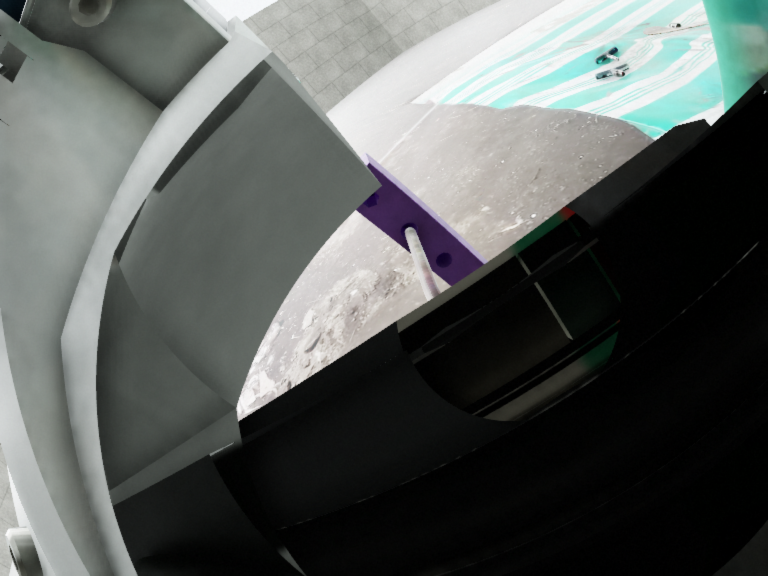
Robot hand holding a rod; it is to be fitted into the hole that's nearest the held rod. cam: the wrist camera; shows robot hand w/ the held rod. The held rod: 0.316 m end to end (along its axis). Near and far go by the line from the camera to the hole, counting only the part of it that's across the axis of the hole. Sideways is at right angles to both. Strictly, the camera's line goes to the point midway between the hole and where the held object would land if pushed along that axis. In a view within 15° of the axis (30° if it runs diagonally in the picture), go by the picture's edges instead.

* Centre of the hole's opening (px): (409, 231)
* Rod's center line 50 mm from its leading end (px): (422, 263)
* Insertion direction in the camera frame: [-0.12, -0.53, 0.84]
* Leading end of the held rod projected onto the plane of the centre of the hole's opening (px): (409, 230)
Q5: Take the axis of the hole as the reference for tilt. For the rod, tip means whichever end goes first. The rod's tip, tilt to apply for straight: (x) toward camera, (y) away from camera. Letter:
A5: x
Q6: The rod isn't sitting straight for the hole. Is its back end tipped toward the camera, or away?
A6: Toward
